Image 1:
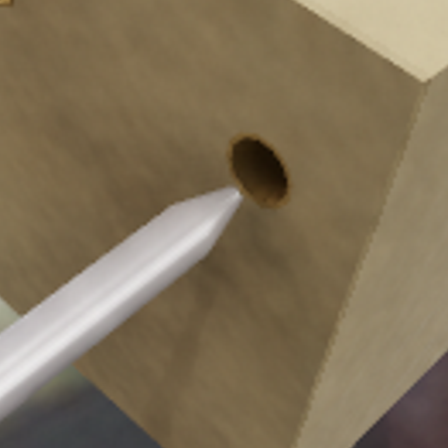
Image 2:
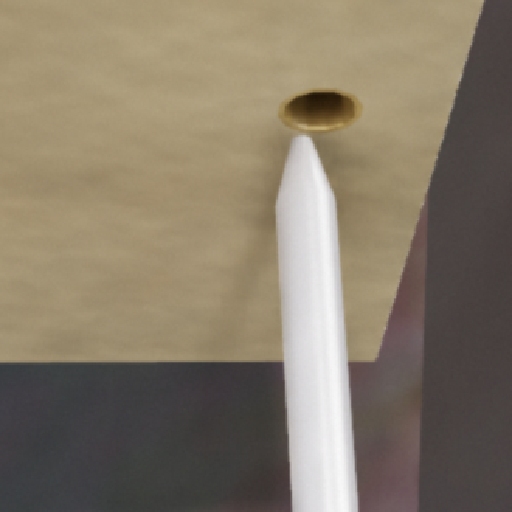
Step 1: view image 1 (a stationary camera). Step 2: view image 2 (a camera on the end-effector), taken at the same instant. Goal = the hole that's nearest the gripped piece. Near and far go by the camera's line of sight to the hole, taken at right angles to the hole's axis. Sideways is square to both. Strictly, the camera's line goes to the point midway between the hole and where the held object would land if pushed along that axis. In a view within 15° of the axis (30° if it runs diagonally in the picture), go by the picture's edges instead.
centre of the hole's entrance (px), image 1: (258, 171)
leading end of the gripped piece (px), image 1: (234, 195)
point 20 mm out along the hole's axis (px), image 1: (82, 291)
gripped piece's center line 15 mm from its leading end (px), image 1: (109, 291)
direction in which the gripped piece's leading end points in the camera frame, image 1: [0.66, -0.52, 0.55]
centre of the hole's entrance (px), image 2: (320, 111)
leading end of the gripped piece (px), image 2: (301, 140)
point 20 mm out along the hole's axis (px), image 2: (333, 322)
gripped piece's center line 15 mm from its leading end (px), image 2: (311, 300)
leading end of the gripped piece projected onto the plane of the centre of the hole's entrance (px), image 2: (300, 131)
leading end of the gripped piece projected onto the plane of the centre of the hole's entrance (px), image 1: (240, 190)
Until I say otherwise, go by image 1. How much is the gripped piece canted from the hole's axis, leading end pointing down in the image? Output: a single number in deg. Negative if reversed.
-2.7
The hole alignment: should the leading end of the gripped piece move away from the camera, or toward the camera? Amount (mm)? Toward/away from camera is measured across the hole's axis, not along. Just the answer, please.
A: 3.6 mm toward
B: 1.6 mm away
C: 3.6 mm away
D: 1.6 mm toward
A
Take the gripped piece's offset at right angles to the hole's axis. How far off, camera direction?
3.6 mm too far from the camera.
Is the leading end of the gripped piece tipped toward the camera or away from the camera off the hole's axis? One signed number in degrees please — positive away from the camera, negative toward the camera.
-2.9
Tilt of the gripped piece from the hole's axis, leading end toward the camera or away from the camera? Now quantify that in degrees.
2.9 degrees toward
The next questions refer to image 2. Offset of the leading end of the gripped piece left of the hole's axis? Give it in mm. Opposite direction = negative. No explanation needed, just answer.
1.8
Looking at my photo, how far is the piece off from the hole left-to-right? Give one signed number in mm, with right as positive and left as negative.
-1.8 mm
